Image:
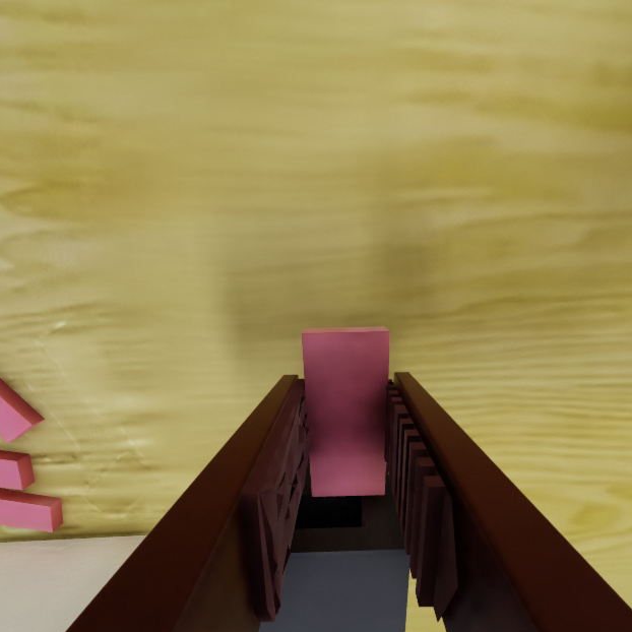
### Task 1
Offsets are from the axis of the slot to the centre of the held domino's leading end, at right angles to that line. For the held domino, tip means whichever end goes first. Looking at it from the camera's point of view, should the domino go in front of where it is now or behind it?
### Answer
front
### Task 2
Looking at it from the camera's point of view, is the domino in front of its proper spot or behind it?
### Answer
behind
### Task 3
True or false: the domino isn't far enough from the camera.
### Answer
False
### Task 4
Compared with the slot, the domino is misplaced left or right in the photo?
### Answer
Right
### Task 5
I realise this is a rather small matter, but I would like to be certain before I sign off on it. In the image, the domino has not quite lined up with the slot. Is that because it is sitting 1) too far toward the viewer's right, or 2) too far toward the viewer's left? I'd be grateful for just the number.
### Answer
1
